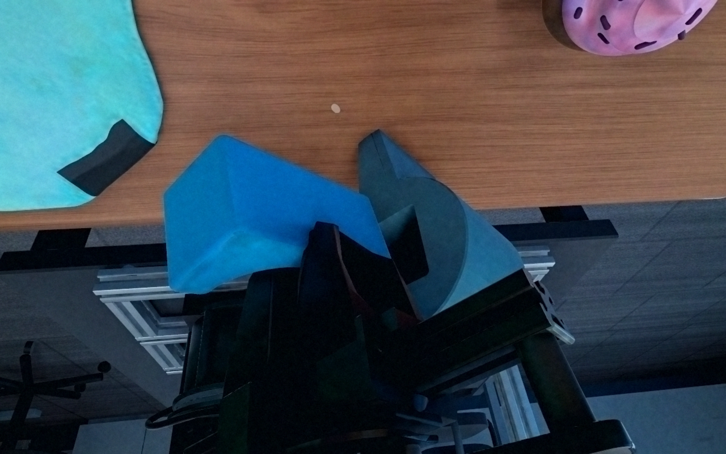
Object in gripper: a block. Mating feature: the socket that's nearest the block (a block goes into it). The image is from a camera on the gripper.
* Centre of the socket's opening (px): (387, 254)
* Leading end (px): (351, 253)
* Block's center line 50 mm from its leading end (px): (228, 215)
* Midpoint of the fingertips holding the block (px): (315, 248)
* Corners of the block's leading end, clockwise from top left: (313, 238), (369, 196), (398, 271), (333, 311)
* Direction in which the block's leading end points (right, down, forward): [0.61, 0.24, 0.76]
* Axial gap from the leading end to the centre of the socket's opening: 15.8 mm
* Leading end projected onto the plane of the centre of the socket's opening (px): (380, 268)
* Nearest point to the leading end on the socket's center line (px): (359, 238)
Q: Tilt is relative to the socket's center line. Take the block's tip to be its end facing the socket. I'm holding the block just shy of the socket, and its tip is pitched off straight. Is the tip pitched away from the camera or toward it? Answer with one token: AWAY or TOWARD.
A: AWAY
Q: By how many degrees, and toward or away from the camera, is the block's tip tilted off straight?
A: 9 degrees, away from the camera.
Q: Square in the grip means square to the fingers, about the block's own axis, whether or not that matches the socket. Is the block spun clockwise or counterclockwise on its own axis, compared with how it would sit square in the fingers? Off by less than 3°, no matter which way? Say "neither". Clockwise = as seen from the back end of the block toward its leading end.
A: neither
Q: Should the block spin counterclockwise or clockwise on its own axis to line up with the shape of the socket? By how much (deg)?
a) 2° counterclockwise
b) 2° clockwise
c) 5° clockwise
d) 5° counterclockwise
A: c
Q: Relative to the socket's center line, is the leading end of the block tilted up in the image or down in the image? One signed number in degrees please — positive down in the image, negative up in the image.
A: -7
